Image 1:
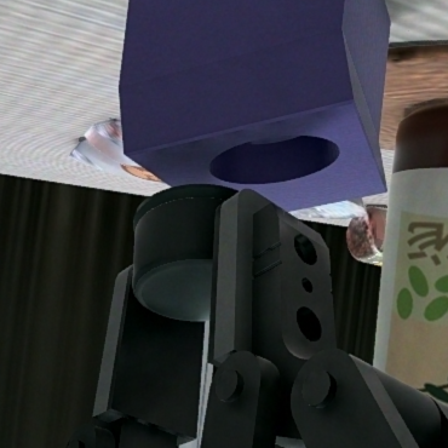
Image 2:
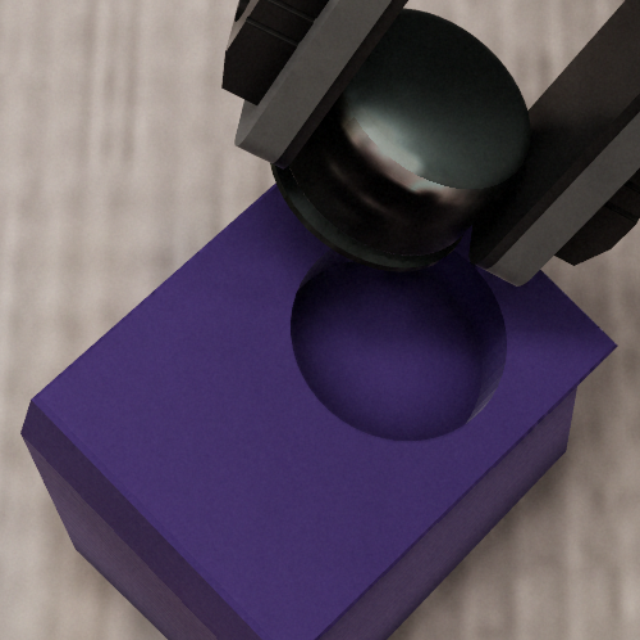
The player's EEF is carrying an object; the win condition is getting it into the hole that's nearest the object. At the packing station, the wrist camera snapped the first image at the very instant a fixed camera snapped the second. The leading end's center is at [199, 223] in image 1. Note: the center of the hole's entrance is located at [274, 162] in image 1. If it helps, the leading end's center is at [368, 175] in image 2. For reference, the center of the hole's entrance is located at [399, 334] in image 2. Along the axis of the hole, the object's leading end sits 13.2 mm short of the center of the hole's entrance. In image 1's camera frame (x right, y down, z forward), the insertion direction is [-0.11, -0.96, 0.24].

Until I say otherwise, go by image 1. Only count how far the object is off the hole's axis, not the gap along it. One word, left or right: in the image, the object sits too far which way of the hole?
left
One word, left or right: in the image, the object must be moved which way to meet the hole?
right
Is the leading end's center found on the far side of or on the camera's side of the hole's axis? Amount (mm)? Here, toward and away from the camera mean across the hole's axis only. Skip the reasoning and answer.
camera's side, 1.9 mm
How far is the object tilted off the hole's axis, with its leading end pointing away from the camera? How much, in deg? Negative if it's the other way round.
19
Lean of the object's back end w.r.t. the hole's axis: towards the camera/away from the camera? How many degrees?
towards, 19°
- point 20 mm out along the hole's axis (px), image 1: [285, 245]
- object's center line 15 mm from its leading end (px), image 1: [200, 282]
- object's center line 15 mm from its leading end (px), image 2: [426, 108]
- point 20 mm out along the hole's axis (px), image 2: [442, 281]
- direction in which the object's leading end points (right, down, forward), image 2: [-0.36, 0.44, 0.82]
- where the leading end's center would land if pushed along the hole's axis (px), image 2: [344, 215]
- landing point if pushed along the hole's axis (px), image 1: [194, 168]
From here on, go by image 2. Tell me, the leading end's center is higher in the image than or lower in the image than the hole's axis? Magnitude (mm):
higher, 17.2 mm
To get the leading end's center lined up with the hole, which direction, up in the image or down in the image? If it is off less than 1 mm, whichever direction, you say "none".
down
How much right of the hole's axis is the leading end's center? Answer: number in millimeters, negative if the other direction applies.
-7.1
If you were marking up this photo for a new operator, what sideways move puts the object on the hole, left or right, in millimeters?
Right, 7.1 mm
